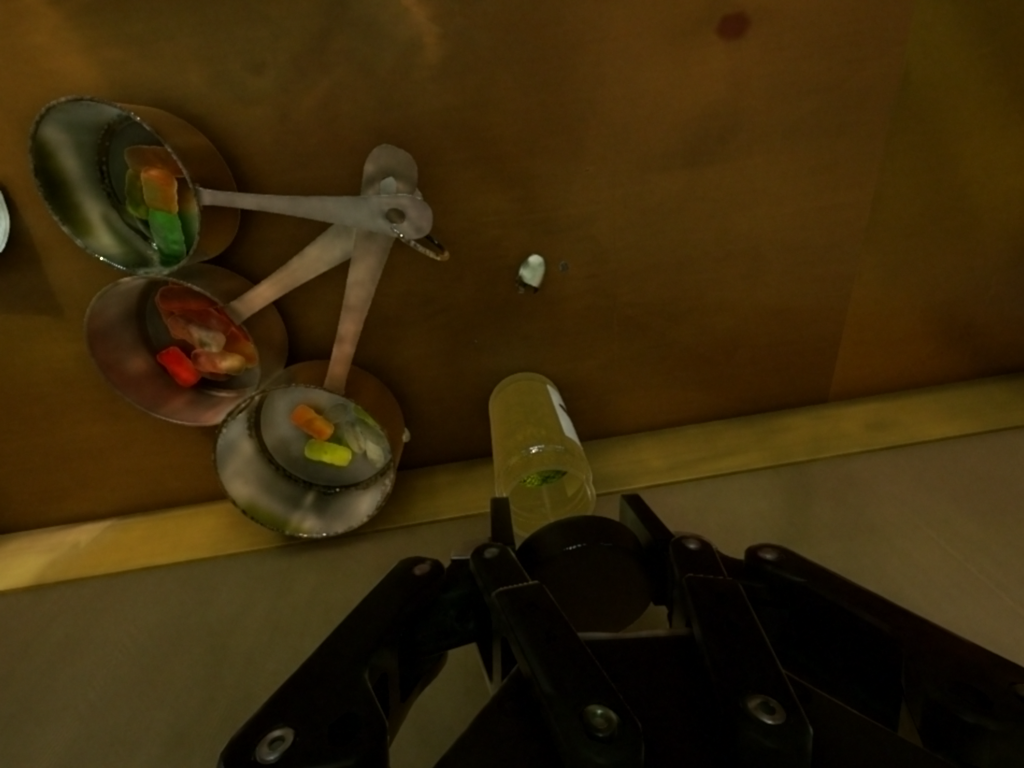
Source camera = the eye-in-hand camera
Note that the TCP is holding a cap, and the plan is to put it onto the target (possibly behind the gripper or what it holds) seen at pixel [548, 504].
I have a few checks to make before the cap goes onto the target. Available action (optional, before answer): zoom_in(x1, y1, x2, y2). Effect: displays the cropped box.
zoom_in(430, 400, 680, 650)
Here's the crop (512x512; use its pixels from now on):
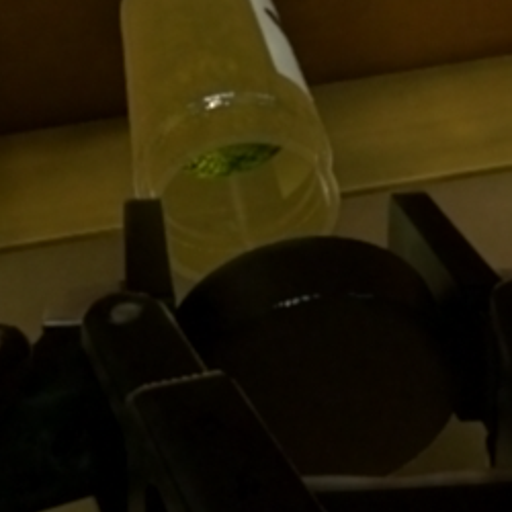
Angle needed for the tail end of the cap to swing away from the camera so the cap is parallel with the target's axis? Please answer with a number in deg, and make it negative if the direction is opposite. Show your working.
Leading end at (300, 340)
10 mm back along its center line: (315, 395)
If it were straight, that would be at (315, 394)
The difference has a component of 0.3 px away from the camera
At about 4.52 px/mm, that's 0.3 / 4.52 = 0.1 mm
Its tail end leans asin(0.1 / 10) = 1° that way, so its leading end points toward the camera
=> -1
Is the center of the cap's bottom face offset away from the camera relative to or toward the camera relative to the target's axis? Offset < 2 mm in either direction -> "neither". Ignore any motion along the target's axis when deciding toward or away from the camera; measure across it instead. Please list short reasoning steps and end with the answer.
Leading end at (300, 340), target at (243, 213)
Gap along the axis ≈ 34.3 mm
Pushed straight on, it lands at (261, 197)
Its miss has a component of 11.4 px toward the camera
Scale that way ≈ 3.95 px/mm
Offset = 11.4 / 3.95 = 2.9 mm
=> toward
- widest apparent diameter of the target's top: 196 px
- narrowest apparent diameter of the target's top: 151 px
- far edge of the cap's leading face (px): (322, 427)
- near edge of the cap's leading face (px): (275, 239)
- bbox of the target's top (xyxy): [145, 133, 339, 286]
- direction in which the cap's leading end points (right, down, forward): [-0.09, -0.43, 0.90]
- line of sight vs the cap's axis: 50°
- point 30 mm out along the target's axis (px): (272, 337)
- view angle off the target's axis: 42°
